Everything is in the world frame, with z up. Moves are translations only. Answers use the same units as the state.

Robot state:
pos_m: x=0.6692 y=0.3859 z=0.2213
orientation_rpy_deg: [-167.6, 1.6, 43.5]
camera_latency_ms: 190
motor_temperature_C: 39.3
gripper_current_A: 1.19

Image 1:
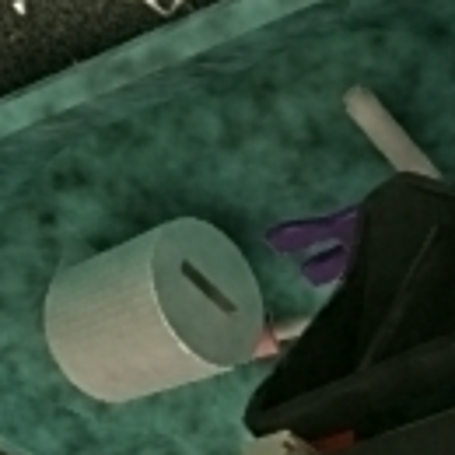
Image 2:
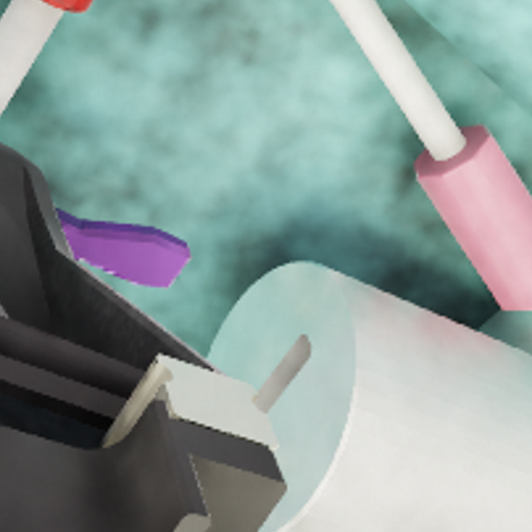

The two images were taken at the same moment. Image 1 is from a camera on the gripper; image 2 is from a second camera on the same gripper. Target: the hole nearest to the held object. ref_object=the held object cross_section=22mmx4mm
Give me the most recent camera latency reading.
190 ms
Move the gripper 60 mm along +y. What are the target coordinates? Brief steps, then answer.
Now at x=0.6692 y=0.3859 z=0.2213
Move by x=0.0000 y=0.0600 z=0.0000
x: 0.6692 + 0.0000 = 0.6692
y: 0.3859 + 0.0600 = 0.4459
z: 0.2213 + 0.0000 = 0.2213
So: x=0.6692 y=0.4459 z=0.2213
